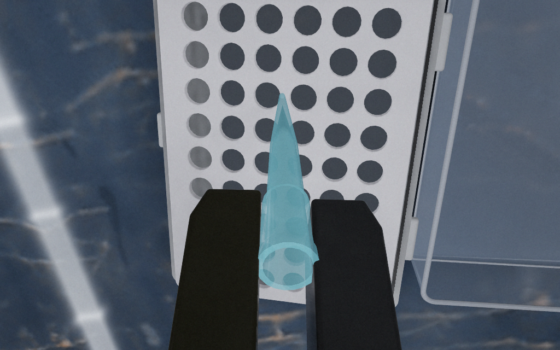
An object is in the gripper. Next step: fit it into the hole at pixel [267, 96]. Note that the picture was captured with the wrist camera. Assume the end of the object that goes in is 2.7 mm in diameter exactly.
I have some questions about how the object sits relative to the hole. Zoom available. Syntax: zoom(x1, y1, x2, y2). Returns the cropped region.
zoom(230, 50, 340, 160)
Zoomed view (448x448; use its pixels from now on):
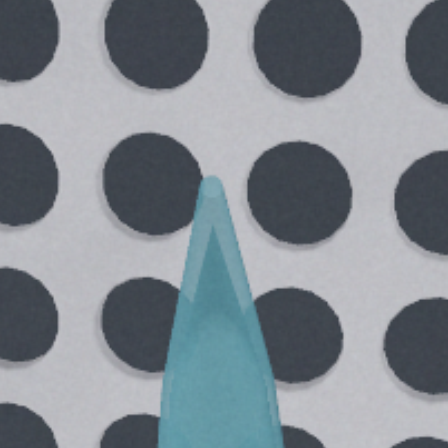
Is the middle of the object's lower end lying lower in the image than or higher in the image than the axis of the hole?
Higher
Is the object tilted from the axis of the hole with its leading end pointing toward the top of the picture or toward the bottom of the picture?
Up
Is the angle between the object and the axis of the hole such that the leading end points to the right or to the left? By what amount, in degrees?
10 degrees left
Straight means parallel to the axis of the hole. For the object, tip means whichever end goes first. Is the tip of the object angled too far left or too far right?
Too far left
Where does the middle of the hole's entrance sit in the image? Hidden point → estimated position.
[149, 187]
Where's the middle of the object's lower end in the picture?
[211, 186]
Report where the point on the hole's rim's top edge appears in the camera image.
[149, 132]
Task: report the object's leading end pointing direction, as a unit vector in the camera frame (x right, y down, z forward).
[-0.01, -0.51, 0.86]
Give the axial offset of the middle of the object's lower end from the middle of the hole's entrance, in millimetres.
2.8
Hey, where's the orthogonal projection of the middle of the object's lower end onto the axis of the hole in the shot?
[142, 194]
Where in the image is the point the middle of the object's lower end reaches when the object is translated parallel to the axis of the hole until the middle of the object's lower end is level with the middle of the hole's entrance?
[217, 179]
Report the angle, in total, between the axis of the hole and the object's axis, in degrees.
14
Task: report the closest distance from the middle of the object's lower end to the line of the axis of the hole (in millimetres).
5.0
